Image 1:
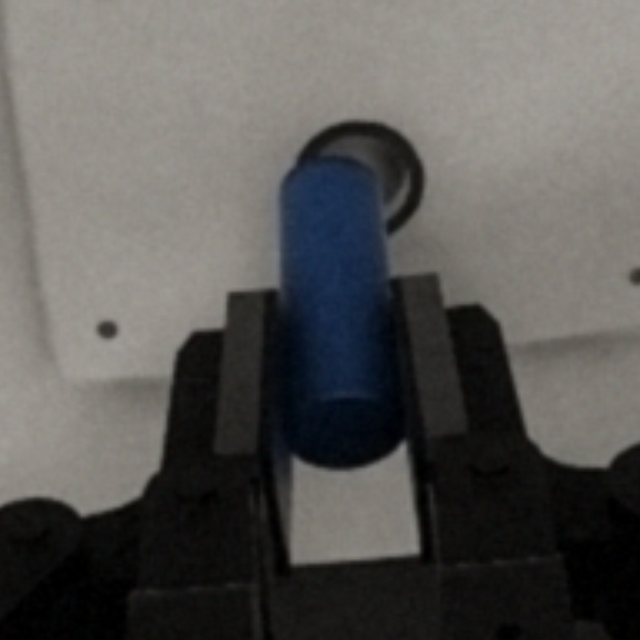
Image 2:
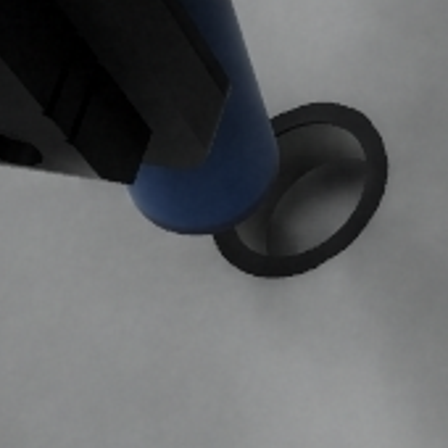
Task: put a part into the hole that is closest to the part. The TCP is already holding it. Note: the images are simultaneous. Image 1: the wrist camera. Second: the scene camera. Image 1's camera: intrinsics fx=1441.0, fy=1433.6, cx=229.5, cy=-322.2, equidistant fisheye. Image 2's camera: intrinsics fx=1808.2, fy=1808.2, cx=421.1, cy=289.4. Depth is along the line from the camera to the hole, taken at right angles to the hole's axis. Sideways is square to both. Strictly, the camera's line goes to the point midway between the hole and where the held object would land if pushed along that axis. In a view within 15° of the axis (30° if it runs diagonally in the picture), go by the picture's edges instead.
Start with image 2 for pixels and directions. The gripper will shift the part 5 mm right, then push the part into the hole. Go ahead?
No. Tilt the part's rear end 12 degrees left and 17 degrees away from the camera, pivoting on its leading end. Then make that move, and push it straight in.
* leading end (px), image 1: [329, 192]
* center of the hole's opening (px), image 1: [358, 183]
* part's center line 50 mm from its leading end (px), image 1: [346, 432]
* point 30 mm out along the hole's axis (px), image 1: [363, 248]
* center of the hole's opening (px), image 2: [297, 188]
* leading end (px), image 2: [203, 167]
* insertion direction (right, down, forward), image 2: [0.42, 0.44, 0.79]
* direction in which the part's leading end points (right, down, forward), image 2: [0.07, 0.40, 0.92]
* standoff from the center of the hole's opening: 12 mm
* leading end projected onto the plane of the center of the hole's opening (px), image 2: [261, 223]
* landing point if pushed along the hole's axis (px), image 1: [329, 168]

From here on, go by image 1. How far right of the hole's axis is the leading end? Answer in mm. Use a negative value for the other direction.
-5

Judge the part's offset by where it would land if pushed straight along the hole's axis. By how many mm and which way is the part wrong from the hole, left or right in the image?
5 mm left

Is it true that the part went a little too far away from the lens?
No
